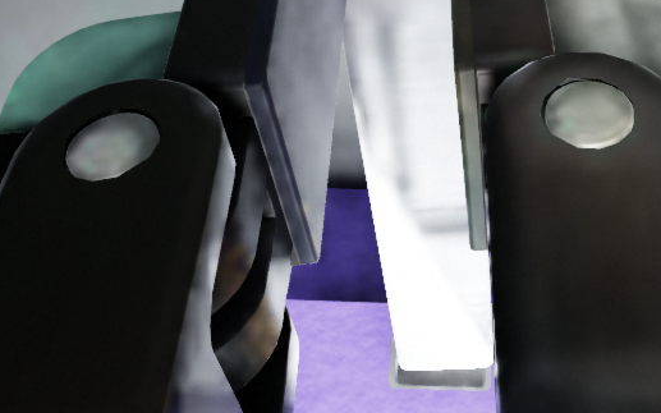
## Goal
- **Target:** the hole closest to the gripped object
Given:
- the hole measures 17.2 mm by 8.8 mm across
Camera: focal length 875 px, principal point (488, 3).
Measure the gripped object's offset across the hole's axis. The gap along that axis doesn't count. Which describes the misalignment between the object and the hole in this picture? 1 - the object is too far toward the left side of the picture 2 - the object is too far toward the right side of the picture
2

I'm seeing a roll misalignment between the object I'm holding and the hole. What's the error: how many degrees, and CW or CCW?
5° CCW

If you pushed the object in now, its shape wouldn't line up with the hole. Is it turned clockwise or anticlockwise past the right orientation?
It's turned anticlockwise past it.

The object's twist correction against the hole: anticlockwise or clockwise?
The twist correction is clockwise.

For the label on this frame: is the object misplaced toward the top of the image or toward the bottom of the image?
Bottom

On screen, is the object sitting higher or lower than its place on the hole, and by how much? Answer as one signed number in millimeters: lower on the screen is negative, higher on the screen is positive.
-2 mm

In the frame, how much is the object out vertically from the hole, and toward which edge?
2 mm, toward the bottom edge

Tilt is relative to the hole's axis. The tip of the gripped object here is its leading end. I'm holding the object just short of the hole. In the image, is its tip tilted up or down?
Down

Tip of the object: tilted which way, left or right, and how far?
4° to the right
